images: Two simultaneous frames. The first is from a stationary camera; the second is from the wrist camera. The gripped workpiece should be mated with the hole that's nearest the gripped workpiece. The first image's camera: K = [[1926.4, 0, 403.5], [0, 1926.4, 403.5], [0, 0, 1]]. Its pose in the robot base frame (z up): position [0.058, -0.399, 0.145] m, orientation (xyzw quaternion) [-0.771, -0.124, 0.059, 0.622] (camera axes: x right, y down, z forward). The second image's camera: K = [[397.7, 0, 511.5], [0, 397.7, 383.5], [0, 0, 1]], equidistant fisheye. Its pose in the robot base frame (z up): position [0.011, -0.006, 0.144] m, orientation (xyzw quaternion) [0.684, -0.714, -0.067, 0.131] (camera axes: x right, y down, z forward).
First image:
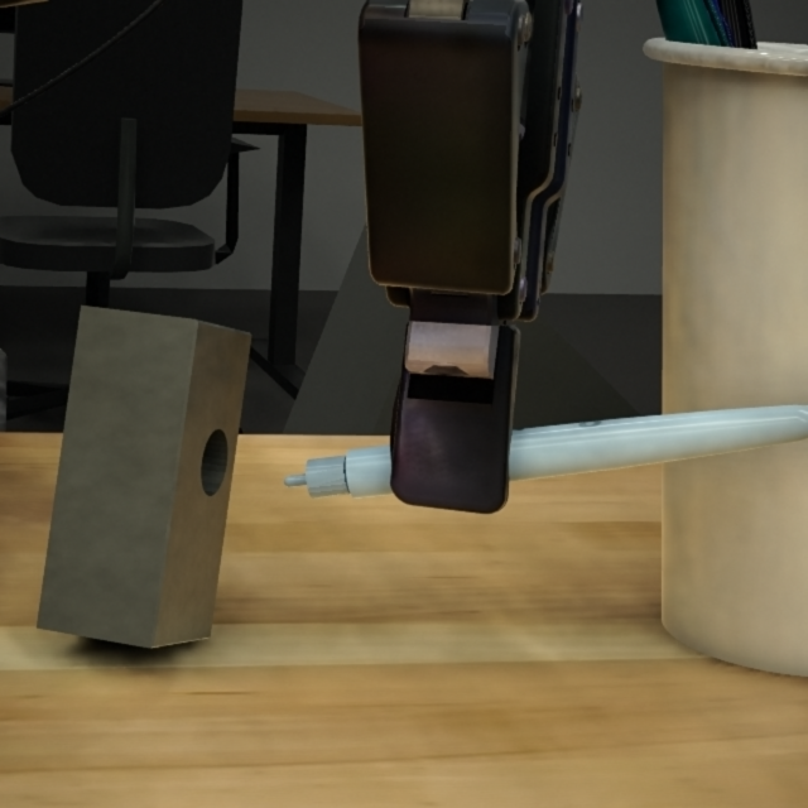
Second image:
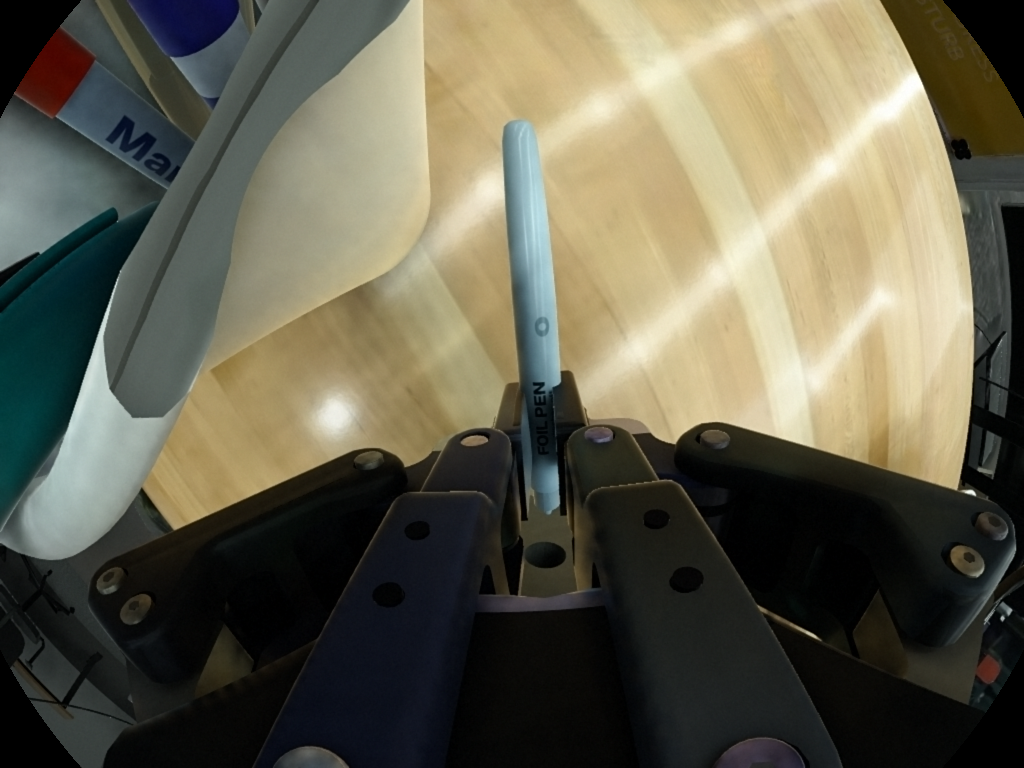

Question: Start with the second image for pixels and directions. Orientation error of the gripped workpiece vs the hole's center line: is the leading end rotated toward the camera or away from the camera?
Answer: Away
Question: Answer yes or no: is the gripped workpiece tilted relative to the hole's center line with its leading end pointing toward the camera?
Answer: No
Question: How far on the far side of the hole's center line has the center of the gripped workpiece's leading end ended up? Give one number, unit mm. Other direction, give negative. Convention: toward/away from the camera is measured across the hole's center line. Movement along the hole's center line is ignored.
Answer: 2.0
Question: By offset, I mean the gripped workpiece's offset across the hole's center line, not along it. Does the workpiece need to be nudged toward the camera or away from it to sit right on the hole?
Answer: Toward it
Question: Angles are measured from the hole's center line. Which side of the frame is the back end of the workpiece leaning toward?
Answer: Left
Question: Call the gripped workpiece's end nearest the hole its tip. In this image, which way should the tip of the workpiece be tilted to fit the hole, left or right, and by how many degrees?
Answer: Left, 4 degrees
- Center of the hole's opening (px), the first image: (214, 462)
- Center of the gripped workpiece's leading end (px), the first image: (284, 482)
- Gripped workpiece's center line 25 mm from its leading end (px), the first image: (399, 468)
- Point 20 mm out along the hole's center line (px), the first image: (302, 475)
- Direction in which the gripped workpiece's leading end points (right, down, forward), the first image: [-0.97, 0.12, 0.20]
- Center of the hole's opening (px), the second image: (545, 554)
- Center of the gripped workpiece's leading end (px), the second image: (548, 513)
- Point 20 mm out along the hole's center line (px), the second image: (548, 506)
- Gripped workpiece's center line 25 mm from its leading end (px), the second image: (544, 455)
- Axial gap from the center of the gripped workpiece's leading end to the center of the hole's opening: 16.1 mm
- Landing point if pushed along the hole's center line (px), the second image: (545, 550)
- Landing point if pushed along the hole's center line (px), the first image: (213, 471)
